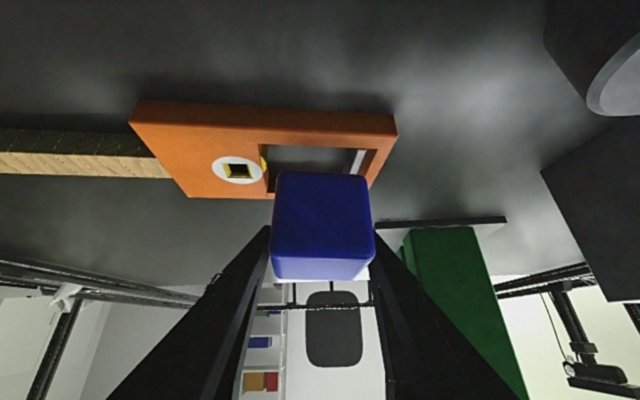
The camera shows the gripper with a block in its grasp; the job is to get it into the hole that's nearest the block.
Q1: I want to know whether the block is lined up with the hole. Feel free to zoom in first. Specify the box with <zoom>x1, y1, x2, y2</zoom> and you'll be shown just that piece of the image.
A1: <zoom>200, 90, 410, 300</zoom>
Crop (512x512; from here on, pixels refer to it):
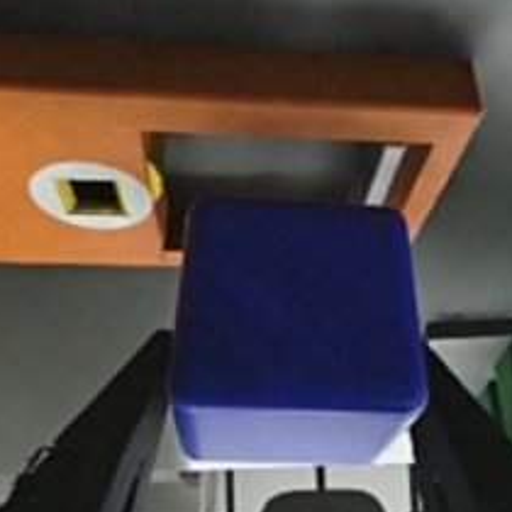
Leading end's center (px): [291, 249]
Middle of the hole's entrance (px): [279, 204]
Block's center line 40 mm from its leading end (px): [290, 439]
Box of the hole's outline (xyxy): [138, 131, 432, 256]
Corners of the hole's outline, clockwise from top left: [138, 131], [432, 144], [379, 256], [161, 250]
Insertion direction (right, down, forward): [-0.02, -0.89, 0.46]
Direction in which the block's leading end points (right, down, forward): [0.00, -0.85, 0.52]
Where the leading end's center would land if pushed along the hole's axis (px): [289, 204]
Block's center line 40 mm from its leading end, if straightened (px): [296, 443]
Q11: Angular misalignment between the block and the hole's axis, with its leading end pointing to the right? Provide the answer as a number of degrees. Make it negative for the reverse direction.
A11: 1.5
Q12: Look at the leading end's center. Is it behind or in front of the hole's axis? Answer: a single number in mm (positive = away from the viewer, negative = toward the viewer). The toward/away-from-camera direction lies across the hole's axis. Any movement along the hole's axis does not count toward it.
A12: 0.0
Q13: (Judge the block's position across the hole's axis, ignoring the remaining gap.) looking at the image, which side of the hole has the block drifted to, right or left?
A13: right
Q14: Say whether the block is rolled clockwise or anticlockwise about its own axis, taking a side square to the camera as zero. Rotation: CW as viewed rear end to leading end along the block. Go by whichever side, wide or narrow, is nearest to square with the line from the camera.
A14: Clockwise
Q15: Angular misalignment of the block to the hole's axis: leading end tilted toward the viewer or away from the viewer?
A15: Away
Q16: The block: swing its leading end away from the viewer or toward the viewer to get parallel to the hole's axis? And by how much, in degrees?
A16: Toward, 4.2 degrees
